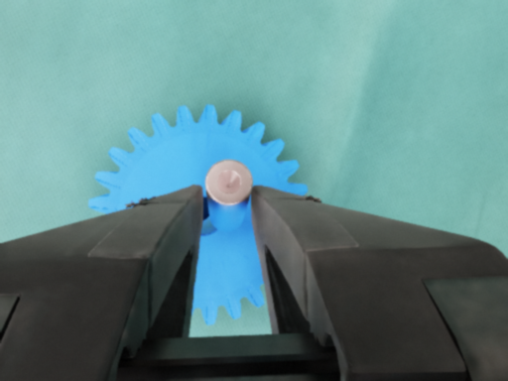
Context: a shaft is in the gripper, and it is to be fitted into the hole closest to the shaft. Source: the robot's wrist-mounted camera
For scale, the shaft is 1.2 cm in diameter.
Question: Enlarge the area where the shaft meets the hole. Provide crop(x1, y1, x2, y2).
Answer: crop(170, 160, 300, 290)
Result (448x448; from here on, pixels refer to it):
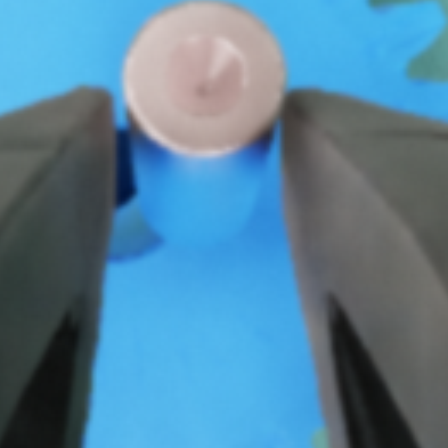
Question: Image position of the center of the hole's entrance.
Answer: (116, 193)
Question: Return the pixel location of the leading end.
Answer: (196, 190)
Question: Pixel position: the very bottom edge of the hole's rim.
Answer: (116, 257)
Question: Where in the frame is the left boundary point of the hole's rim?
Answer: (51, 194)
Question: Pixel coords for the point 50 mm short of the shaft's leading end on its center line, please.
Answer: (205, 75)
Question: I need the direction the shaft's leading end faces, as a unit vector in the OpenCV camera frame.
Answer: [-0.07, 0.22, 0.97]
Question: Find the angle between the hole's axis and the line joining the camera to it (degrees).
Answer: 6°
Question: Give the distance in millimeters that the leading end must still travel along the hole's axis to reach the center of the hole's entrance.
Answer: Unclear from nearly end-on: probably 3 to 21 mm. A look from the side would settle it.
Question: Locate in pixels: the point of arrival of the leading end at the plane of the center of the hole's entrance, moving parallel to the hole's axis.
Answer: (188, 184)
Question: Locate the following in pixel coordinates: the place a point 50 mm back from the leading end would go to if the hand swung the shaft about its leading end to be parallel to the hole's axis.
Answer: (273, 250)
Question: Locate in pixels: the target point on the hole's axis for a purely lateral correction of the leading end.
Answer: (121, 200)
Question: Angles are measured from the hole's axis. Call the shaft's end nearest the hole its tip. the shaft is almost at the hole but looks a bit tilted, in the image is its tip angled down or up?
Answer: its tip is angled down.
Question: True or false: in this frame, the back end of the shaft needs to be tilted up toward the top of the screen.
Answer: False
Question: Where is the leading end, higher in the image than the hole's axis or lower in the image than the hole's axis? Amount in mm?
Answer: higher, 0.9 mm
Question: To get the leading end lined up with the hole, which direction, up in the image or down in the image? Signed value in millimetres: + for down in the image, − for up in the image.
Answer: 0.9
